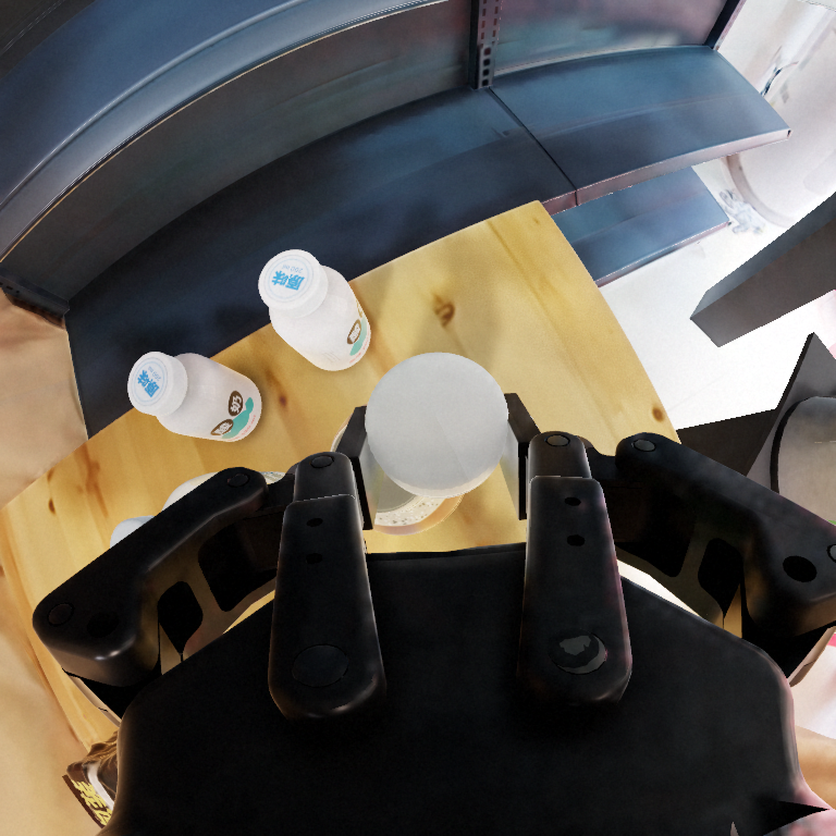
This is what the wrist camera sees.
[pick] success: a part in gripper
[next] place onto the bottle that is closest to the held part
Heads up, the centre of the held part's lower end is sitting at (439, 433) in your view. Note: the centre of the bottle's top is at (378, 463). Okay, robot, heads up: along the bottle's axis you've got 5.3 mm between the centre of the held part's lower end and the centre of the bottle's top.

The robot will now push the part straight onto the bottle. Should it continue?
Not yet. Tilt the part's back end 2 degrees right and 11 degrees down in the image, pivoting on its leading end. Move the part 18.7 mm left and 8.9 mm down in the image. Then guide it straight on.
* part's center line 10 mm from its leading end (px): (437, 422)
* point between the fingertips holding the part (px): (438, 428)
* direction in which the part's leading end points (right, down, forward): [0.10, 0.31, 0.94]
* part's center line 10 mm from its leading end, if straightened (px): (438, 430)
